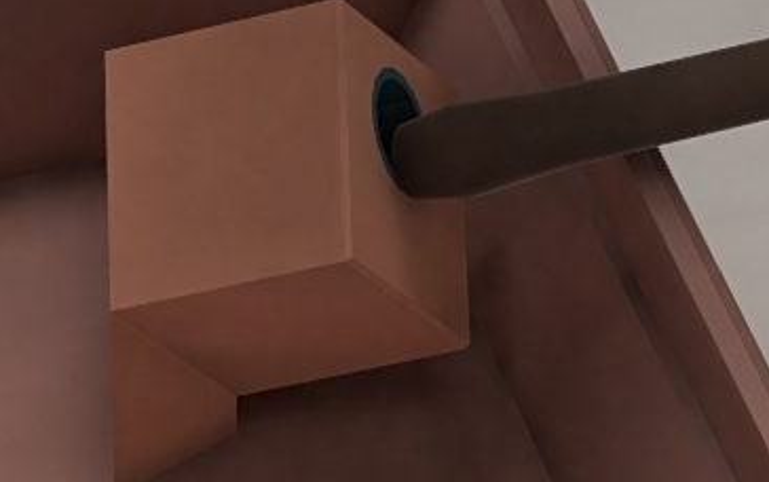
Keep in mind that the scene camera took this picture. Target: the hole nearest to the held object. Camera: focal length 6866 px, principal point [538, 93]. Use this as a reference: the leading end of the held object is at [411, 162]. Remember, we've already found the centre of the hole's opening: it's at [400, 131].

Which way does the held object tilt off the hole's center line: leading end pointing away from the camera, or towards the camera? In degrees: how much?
Away, 4°
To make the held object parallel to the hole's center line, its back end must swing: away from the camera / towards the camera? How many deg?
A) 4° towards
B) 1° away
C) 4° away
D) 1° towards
C
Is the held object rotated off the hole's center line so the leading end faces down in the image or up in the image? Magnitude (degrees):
Down, 1°
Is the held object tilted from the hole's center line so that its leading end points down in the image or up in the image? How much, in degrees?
Down, 1°
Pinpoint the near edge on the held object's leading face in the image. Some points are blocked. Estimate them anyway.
[392, 167]
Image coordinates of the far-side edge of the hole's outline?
[421, 127]
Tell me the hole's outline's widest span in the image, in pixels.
109 px
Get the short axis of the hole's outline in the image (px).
42 px
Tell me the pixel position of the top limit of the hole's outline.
[388, 77]
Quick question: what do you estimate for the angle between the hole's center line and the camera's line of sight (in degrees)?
67°
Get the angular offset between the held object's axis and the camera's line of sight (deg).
63°
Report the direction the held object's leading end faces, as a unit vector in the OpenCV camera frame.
[-0.88, 0.21, 0.43]
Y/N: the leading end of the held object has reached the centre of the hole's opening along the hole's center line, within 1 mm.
Yes
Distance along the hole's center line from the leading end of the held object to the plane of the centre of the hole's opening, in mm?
0.6 mm
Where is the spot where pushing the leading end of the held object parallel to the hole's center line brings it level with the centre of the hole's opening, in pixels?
[404, 164]
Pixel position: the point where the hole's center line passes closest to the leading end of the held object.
[406, 130]
